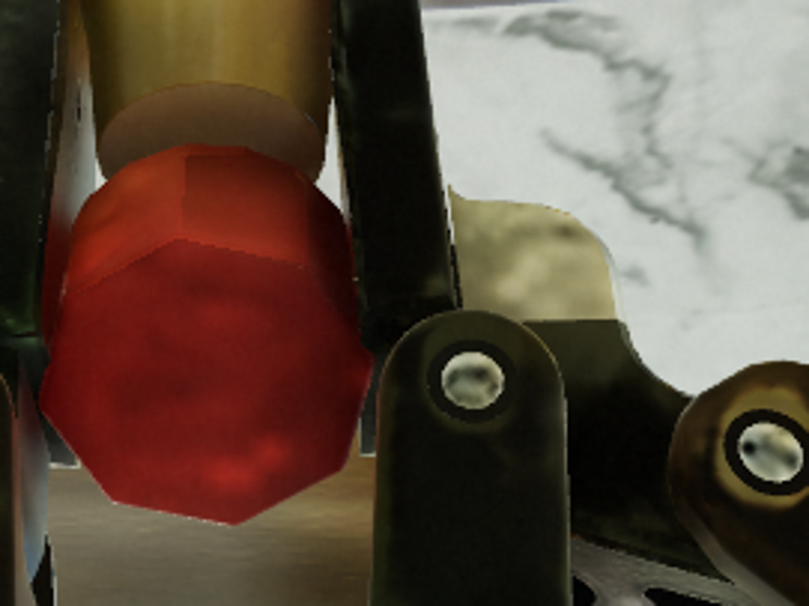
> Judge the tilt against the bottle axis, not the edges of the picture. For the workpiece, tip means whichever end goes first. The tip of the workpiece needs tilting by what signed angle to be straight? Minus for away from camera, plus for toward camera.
+24°
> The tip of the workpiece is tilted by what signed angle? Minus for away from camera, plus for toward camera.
-24°
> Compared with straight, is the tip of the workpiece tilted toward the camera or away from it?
The tip is tilted 24° away from the camera.
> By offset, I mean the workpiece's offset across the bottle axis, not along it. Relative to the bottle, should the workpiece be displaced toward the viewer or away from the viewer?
Toward the viewer
